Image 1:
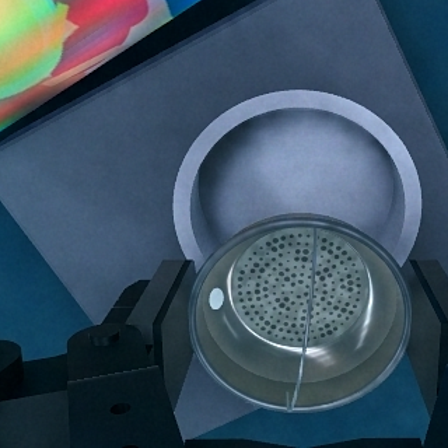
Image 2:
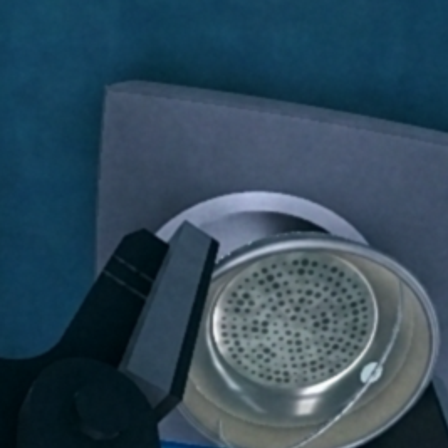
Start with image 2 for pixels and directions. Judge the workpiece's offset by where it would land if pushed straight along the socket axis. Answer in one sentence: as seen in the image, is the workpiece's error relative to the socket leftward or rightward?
Its error is rightward.
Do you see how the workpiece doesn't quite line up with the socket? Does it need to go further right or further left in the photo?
It needs to go further left.
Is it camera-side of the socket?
Yes.
